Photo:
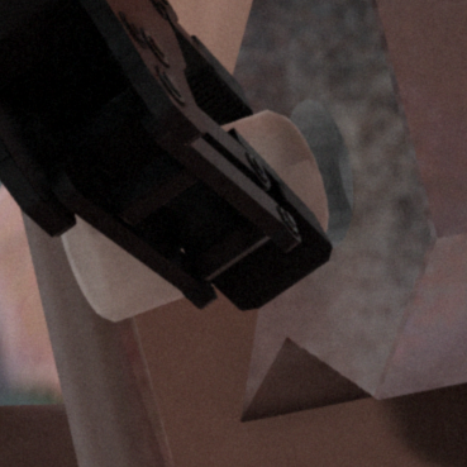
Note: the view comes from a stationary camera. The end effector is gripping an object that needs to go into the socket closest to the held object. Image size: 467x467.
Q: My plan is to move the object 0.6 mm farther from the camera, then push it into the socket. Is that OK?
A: Not yet. Swing the object's back end 10° up in the image and 5° closer to the camera, pivoting on its leading end. Then make that move, and push it straight in.
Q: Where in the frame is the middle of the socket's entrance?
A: (317, 174)
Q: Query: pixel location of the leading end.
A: (297, 177)
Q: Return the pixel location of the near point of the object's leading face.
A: (323, 173)
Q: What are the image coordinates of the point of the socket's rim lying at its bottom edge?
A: (330, 249)
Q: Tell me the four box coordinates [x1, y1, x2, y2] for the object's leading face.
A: [263, 108, 332, 245]
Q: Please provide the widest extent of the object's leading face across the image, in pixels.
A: 145
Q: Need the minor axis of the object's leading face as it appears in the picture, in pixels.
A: 50
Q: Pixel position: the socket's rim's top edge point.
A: (305, 99)
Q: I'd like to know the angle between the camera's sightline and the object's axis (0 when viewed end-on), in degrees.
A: 70
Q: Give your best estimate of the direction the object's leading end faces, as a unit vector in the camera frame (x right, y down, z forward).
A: [0.91, -0.32, 0.27]
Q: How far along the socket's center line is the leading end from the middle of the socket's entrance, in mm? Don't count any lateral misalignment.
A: 4.1 mm
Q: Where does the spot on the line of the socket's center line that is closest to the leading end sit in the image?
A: (295, 177)
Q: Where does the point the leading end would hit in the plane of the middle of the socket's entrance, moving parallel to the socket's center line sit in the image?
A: (319, 173)
